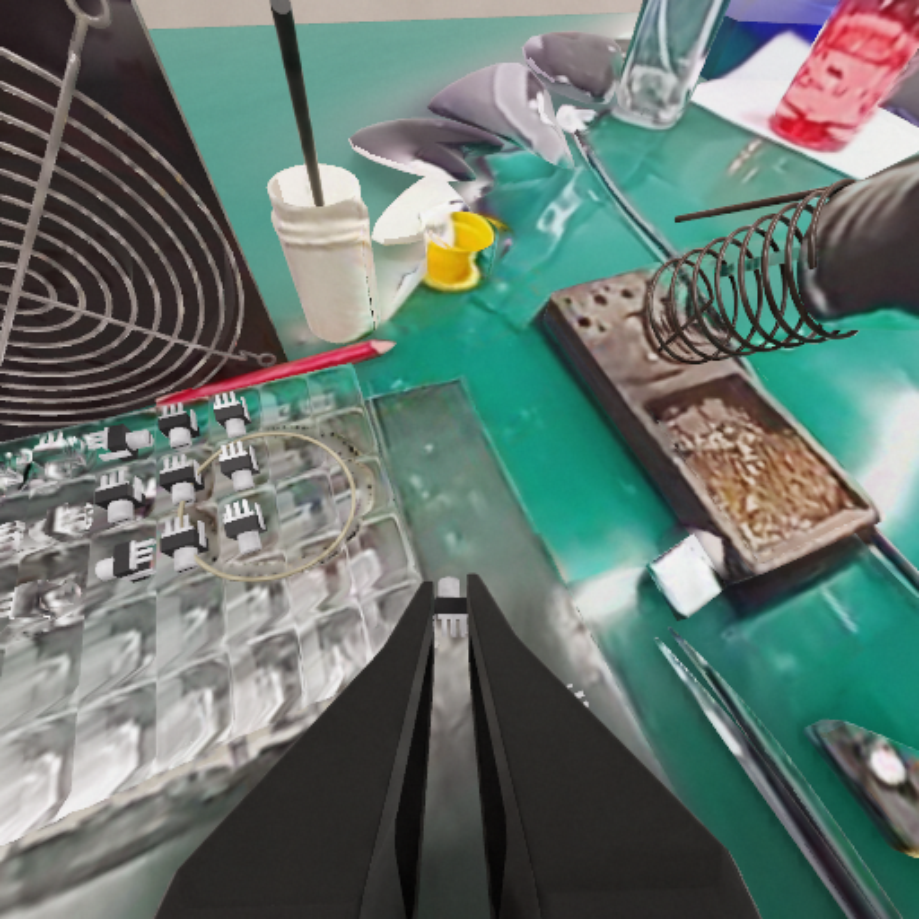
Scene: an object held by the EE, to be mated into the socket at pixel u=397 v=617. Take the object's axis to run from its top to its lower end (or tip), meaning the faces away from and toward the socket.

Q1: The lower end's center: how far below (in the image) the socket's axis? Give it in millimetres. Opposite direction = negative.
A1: -1.2

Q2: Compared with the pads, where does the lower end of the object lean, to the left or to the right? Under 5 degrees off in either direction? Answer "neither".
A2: left

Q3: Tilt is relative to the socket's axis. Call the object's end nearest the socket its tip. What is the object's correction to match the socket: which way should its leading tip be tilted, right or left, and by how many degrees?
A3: Right, 11.0 degrees

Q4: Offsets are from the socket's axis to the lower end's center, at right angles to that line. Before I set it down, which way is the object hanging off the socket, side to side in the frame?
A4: Right

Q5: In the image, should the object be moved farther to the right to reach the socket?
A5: No
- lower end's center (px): (445, 612)
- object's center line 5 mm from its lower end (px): (449, 608)
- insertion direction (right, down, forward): [-0.06, 0.51, 0.86]

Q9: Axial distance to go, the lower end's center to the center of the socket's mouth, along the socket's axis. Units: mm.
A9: Unclear when looking along the axis: about 1 to 15 mm. A side view would help.
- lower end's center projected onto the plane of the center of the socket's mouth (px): (445, 614)
